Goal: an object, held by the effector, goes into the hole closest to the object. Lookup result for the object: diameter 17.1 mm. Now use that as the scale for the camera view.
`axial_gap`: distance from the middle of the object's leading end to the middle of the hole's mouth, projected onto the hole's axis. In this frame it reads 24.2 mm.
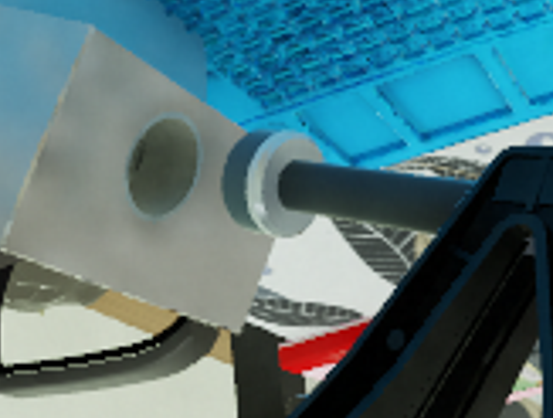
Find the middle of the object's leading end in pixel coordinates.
(256, 180)
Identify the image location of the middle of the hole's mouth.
(164, 167)
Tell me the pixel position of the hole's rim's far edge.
(195, 176)
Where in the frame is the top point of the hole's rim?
(179, 119)
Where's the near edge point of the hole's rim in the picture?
(131, 157)
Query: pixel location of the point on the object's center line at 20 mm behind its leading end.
(347, 193)
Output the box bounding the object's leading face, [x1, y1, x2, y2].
[218, 128, 291, 230]
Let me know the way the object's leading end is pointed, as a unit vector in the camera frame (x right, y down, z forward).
[-0.85, -0.10, 0.51]
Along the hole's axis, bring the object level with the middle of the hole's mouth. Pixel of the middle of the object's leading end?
(154, 148)
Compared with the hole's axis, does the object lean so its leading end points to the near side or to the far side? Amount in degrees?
9 degrees to the far side
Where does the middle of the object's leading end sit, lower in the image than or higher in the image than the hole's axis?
Higher
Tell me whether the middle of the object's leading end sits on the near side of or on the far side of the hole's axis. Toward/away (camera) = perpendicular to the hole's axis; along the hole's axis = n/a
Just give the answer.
Near side
